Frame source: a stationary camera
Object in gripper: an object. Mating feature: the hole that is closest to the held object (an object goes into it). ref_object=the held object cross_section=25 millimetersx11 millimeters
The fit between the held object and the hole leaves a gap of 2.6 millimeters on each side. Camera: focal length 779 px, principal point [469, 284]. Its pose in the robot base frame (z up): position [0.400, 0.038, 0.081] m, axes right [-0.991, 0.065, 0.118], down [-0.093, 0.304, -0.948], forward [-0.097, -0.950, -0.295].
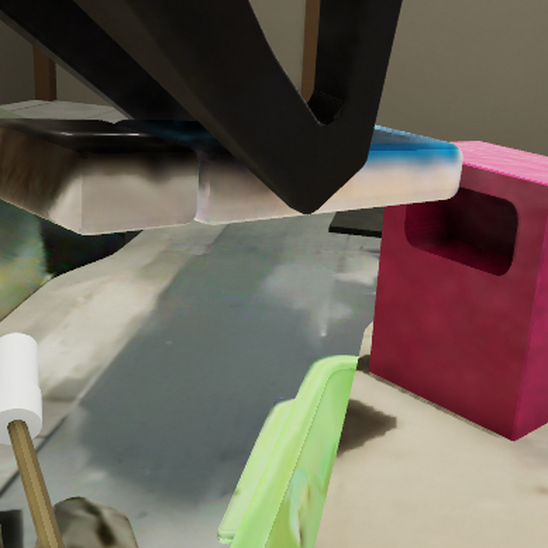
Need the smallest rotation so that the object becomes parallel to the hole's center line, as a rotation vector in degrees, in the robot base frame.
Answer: [-1, 1, -4]

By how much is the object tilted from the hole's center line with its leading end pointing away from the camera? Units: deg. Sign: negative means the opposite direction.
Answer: 4

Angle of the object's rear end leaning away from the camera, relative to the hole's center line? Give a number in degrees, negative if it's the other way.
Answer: -4
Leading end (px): [416, 160]

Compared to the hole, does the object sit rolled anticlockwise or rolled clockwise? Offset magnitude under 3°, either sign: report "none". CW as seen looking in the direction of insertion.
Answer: none

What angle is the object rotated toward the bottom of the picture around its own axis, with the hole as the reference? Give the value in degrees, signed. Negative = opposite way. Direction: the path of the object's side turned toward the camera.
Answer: 1

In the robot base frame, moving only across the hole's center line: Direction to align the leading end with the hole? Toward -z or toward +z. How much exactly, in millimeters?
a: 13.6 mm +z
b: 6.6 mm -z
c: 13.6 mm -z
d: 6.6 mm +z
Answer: c

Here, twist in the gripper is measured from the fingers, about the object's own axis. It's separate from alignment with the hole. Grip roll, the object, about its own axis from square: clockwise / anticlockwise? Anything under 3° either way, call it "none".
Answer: Anticlockwise
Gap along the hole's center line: 11.3 mm

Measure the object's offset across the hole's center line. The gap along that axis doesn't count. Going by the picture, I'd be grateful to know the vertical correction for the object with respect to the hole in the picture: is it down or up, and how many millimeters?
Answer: Down, 14.1 mm

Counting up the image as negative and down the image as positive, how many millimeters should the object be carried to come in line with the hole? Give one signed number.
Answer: +14.1 mm
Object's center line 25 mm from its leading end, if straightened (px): [321, 166]
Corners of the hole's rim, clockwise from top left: [409, 173], [521, 203], [509, 280], [402, 243]
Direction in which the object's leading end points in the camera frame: [0.56, -0.15, 0.82]
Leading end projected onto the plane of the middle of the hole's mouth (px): [451, 158]

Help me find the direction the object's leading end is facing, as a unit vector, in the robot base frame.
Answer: [-0.62, -0.79, -0.03]

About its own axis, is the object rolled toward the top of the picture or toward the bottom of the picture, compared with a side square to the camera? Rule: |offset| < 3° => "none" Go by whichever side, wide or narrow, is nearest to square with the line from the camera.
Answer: Down

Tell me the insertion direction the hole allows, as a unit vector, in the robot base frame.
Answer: [-0.67, -0.74, 0.00]
